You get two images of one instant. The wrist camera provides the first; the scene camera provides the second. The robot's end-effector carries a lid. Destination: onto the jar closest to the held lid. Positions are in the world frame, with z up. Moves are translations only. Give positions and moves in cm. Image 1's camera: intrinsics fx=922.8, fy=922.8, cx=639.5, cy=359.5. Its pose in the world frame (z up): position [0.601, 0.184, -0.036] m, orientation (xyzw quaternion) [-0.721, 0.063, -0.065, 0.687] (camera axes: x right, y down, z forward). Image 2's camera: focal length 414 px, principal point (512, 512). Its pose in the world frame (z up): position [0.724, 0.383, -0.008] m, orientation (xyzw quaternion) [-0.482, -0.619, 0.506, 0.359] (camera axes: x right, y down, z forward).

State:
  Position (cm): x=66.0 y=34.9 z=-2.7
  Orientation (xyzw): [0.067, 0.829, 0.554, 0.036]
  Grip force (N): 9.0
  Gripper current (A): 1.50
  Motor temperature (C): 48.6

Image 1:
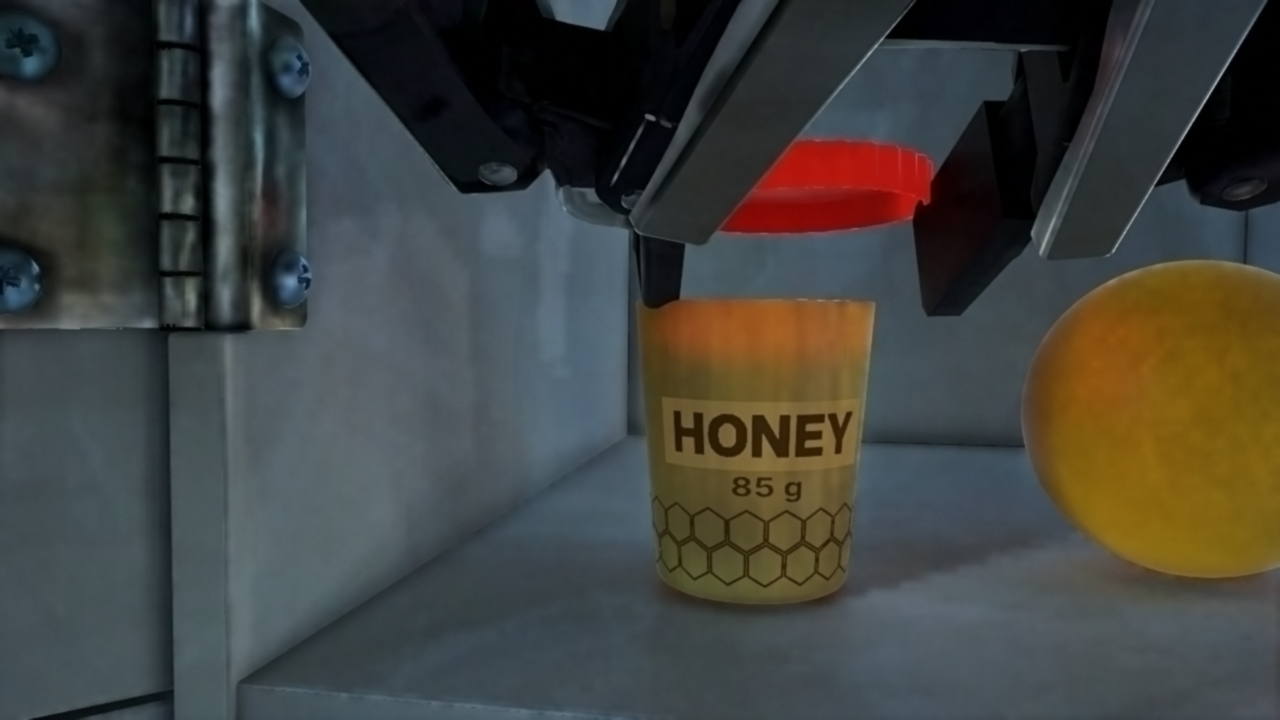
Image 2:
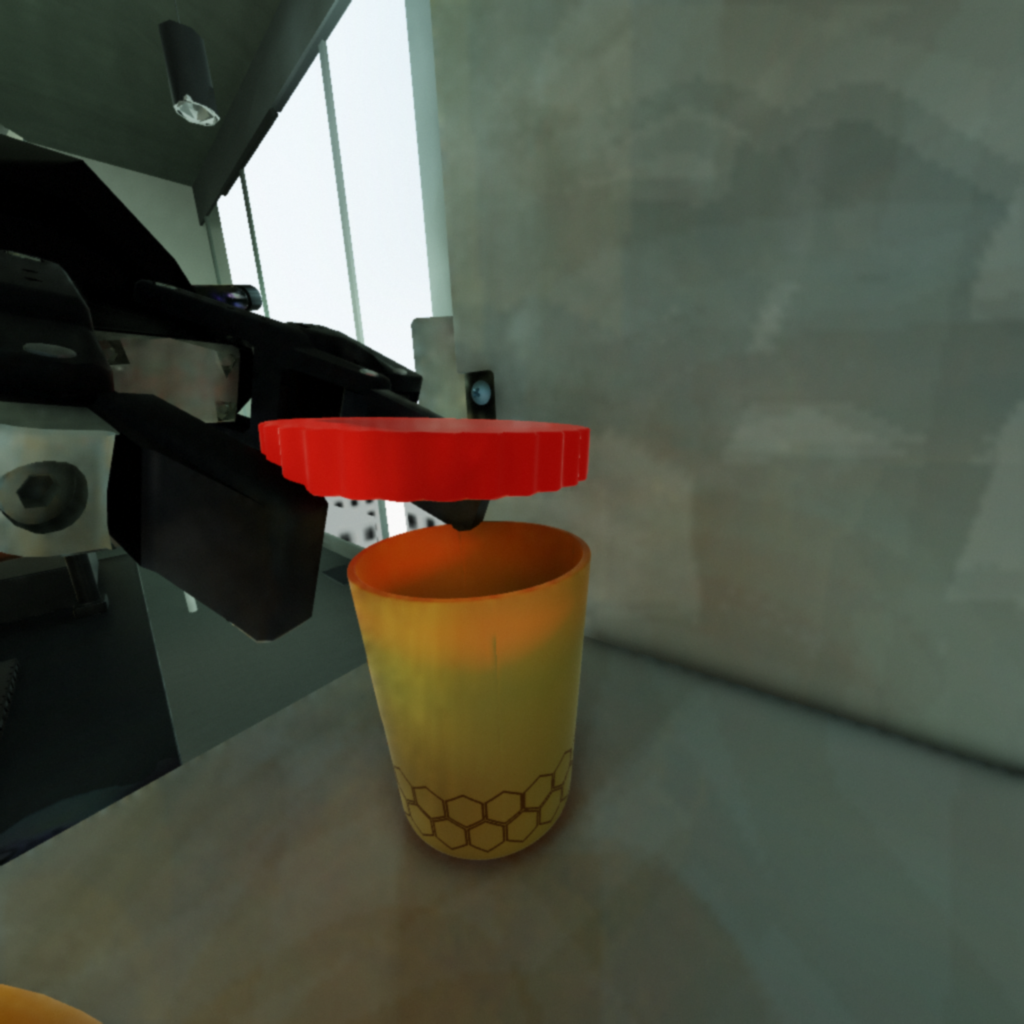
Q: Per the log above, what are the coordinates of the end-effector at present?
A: x=66.0 y=34.9 z=-2.7

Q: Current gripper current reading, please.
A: 1.50 A
